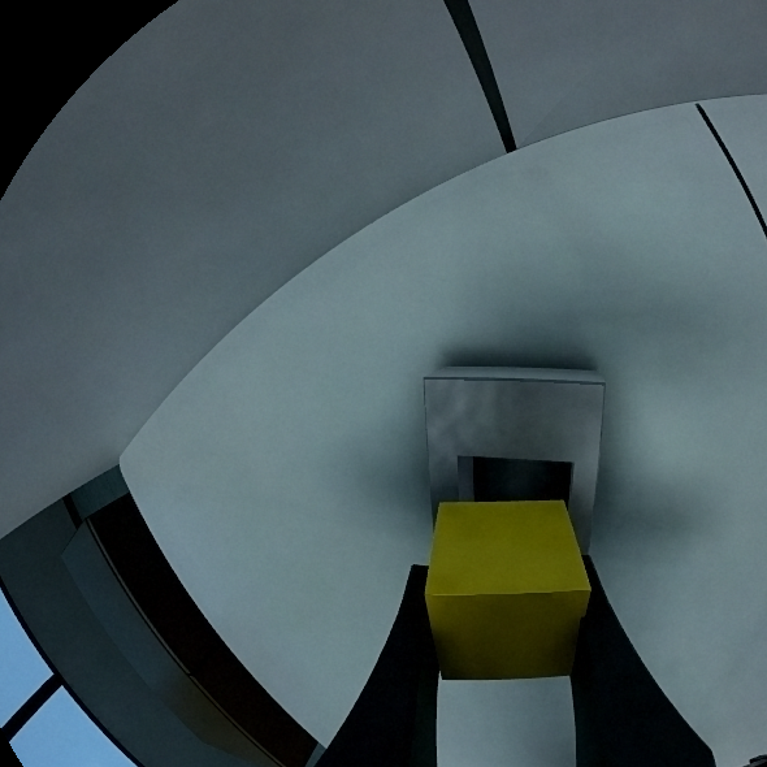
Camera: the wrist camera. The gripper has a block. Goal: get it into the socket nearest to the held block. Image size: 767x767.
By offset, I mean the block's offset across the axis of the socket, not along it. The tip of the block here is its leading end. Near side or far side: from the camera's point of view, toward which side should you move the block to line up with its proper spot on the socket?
Near side

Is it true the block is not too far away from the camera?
No

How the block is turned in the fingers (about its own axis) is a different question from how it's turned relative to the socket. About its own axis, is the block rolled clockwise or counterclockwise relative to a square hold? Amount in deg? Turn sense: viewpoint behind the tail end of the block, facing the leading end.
Counterclockwise, 1 degree

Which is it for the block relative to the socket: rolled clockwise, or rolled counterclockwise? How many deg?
0 degrees

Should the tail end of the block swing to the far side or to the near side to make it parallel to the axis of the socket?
Near side

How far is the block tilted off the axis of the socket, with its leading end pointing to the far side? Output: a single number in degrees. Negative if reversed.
-4

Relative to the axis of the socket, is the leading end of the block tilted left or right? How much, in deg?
Left, 12 degrees
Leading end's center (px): (501, 549)
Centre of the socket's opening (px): (513, 511)
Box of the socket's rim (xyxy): [457, 455, 574, 562]
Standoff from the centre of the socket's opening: 13.1 mm
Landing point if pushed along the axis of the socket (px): (507, 530)
